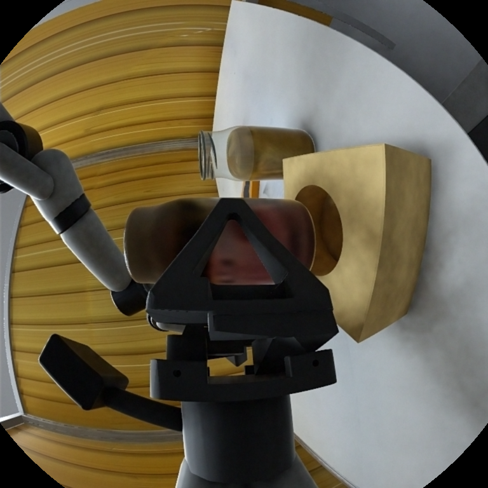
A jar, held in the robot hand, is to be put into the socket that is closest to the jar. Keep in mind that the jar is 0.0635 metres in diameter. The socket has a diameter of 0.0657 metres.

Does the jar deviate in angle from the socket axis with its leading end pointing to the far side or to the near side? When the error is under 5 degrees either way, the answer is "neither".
neither
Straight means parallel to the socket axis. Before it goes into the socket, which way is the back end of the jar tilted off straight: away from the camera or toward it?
The back end is tilted 3° away from the camera.
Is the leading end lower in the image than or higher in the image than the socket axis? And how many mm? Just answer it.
lower, 6.1 mm
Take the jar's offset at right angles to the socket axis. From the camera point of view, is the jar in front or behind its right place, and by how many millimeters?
Behind, 12.9 mm
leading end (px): [298, 241]
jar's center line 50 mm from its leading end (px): [233, 242]
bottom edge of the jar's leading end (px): [299, 278]
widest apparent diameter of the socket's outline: 92 px
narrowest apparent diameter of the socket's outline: 51 px
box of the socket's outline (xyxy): [290, 185, 342, 276]
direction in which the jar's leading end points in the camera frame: [0.98, -0.02, 0.19]
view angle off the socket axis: 56 degrees
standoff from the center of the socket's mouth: 5.5 mm
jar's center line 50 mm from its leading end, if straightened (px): [234, 251]
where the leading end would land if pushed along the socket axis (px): [304, 240]
